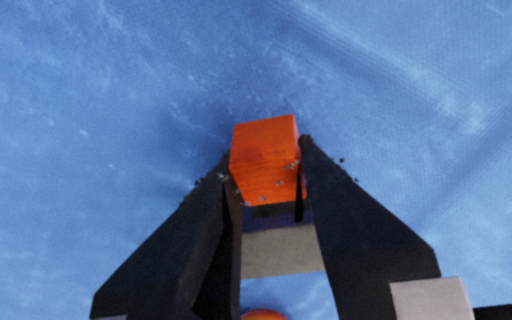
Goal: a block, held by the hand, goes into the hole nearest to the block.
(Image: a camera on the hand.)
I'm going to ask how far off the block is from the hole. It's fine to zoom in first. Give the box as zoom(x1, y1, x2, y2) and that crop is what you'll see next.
zoom(170, 90, 350, 270)
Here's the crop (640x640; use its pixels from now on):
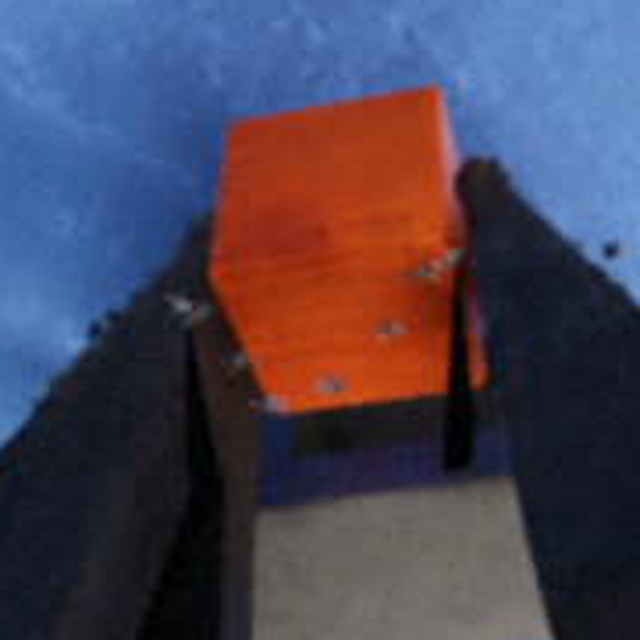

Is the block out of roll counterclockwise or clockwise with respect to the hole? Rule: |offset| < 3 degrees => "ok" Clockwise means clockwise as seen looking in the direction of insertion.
ok

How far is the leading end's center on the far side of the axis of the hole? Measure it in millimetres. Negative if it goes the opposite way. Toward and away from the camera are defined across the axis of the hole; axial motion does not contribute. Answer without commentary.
-7.0

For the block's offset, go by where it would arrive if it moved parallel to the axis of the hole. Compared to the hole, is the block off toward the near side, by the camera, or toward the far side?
Toward the near side, 7.0 mm.

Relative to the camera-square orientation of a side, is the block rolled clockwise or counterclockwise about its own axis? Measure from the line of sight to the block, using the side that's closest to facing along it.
clockwise

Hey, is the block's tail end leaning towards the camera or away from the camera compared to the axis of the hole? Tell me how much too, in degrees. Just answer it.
12 degrees towards

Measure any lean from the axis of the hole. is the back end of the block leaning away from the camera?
no
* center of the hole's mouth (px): (397, 376)
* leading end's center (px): (378, 322)
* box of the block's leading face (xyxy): [271, 232, 487, 418]
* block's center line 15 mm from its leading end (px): (348, 236)
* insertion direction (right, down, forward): [0.26, 0.82, 0.51]

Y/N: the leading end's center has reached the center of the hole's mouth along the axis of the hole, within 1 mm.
no
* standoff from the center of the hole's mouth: 13.7 mm
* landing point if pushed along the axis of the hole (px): (404, 409)
